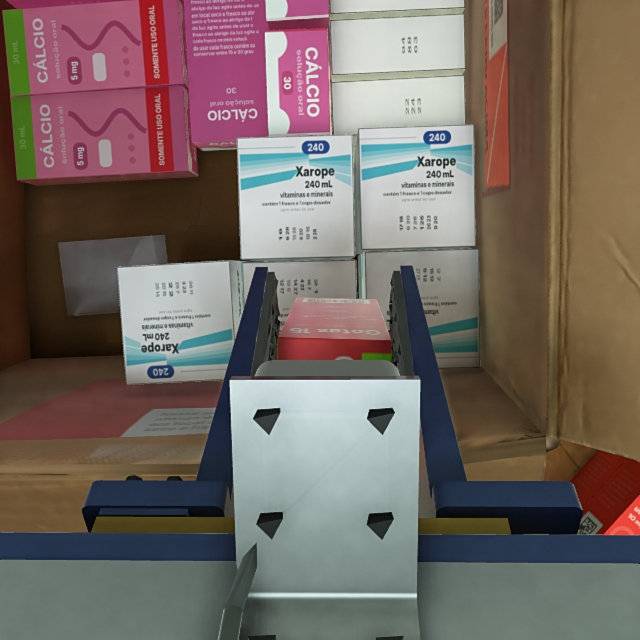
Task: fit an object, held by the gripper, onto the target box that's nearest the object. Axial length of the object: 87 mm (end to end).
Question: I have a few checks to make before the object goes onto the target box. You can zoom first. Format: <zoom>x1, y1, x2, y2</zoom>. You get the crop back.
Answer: <zoom>180, 160, 490, 470</zoom>
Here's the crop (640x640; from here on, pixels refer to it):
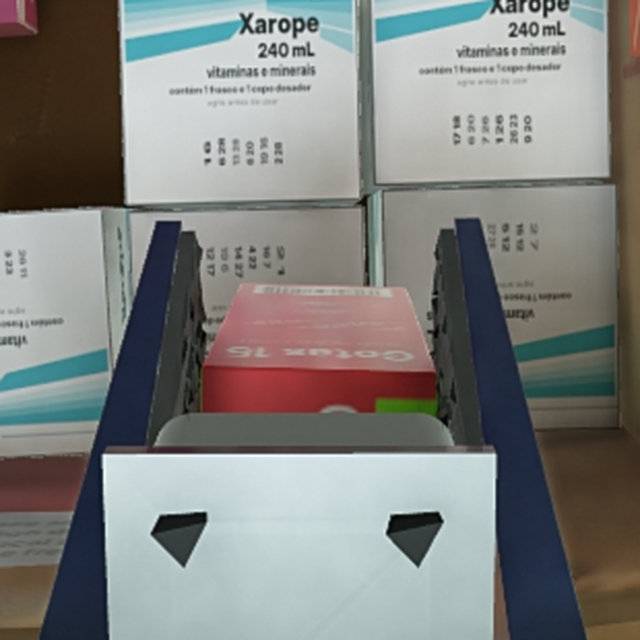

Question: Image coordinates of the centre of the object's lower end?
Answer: [320, 382]

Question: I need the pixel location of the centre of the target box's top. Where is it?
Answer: [249, 332]

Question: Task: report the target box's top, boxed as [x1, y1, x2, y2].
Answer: [126, 204, 370, 457]

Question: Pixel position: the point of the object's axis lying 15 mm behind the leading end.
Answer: [320, 397]

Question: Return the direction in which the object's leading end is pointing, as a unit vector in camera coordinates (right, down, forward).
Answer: [0.03, -0.17, 0.99]

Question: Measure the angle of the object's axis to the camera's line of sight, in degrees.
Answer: 12

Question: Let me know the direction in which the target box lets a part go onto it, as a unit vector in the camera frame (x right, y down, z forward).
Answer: [0.03, -0.07, 1.00]

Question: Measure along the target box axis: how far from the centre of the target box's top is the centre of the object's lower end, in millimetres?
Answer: Unclear from nearly end-on: about 71 to 110 mm. A side view would settle it.

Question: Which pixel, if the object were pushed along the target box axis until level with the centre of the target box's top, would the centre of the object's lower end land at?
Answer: [323, 345]

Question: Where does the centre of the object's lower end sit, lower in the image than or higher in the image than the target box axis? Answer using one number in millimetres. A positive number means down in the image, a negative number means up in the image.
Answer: 3

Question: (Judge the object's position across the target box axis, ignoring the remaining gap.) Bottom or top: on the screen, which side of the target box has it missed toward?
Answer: bottom

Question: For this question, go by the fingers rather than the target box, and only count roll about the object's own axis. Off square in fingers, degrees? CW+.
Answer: +2°

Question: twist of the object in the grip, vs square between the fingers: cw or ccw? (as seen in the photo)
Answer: cw

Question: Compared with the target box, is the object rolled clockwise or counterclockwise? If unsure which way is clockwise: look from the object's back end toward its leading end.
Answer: Clockwise

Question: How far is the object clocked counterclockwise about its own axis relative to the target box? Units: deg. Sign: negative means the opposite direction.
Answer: -3

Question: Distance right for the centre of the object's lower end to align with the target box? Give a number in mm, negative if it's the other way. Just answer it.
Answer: -19

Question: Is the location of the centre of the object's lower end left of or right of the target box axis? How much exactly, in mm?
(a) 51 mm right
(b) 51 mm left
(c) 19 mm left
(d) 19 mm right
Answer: d

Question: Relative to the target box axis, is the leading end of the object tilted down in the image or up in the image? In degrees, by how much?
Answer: 5 degrees up

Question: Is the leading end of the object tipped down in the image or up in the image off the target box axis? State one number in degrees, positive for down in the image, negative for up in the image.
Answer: -5
